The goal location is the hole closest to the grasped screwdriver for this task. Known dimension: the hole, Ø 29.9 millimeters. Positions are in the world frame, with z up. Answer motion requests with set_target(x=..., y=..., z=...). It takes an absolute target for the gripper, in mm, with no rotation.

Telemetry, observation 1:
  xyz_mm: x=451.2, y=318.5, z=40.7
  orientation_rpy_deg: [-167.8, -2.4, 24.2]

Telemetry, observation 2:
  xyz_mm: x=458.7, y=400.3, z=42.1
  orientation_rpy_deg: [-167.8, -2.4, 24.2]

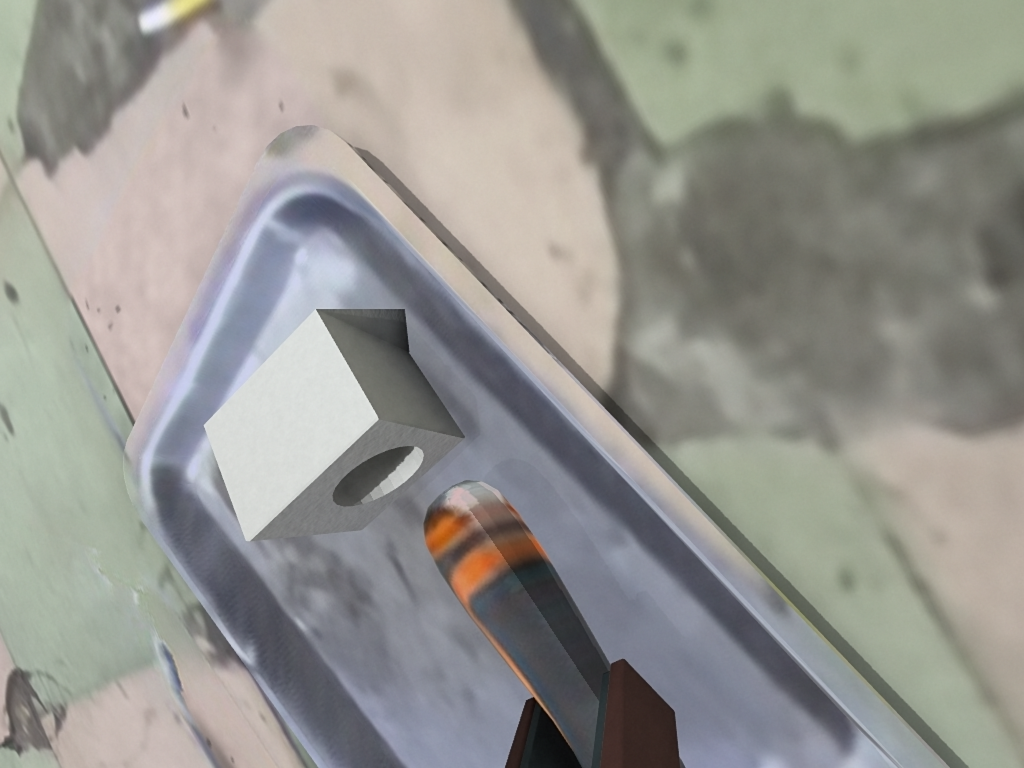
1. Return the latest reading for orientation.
[-167.8, -2.4, 24.2]

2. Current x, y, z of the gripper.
x=458.7, y=400.3, z=42.1

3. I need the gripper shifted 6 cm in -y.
set_target(x=458.7, y=340.3, z=42.1)
